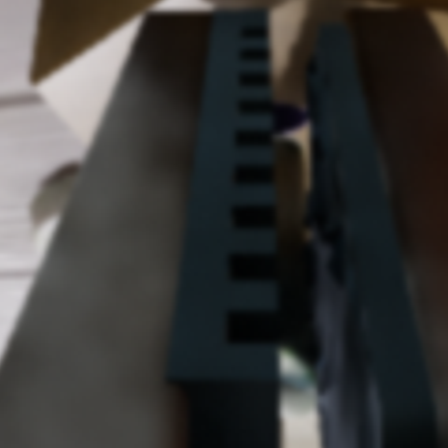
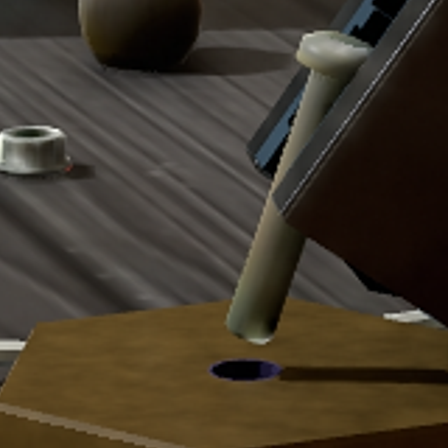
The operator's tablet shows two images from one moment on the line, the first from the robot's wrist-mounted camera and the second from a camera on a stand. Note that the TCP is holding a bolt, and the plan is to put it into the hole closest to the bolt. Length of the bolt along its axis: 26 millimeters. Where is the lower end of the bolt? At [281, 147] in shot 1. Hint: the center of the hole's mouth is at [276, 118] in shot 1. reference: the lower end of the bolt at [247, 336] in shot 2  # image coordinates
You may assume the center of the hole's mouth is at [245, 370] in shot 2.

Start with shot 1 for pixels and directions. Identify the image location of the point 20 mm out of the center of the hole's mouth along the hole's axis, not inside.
[278, 332]

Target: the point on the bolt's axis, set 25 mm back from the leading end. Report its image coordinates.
[287, 389]

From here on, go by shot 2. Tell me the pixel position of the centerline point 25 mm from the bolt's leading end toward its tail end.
[343, 52]

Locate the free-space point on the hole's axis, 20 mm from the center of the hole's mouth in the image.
[244, 133]

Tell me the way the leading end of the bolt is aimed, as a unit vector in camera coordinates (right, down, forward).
[-0.30, 0.94, 0.16]

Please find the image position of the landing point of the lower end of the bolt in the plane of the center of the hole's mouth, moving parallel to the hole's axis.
[247, 371]

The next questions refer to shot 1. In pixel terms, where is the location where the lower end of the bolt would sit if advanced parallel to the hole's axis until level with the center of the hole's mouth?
[281, 118]

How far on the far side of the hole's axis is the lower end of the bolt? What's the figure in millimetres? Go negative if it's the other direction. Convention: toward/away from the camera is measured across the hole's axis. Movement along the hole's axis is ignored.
-0.1

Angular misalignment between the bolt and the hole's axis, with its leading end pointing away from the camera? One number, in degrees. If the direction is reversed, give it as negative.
19

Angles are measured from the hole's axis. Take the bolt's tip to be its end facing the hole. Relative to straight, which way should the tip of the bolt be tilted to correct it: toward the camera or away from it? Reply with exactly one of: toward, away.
toward
